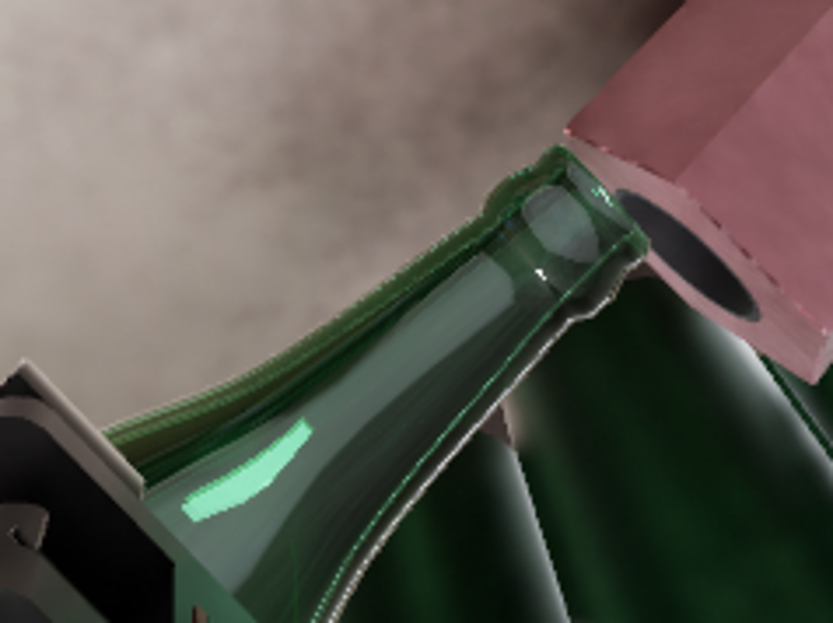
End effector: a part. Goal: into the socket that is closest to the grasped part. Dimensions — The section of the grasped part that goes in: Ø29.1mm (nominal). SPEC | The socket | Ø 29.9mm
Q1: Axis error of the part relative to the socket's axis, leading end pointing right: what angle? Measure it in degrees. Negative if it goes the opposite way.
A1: 6

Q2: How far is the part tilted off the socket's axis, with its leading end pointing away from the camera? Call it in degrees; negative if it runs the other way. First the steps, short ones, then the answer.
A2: If it were straight, the part would be seen about 77° from end-on
It's seen about 86° from end-on
Its back end leans 86 - 77 = 9° farther from the camera, so its leading end points closer to the camera
Final answer: -9
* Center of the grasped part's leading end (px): [604, 193]
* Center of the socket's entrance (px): [683, 254]
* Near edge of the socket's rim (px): [700, 241]
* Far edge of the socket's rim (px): [668, 264]
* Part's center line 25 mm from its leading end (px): [505, 282]
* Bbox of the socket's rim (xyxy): [619, 193, 753, 316]
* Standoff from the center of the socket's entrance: 2.6 mm
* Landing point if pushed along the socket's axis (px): [613, 183]
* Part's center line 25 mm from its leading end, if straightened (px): [513, 291]
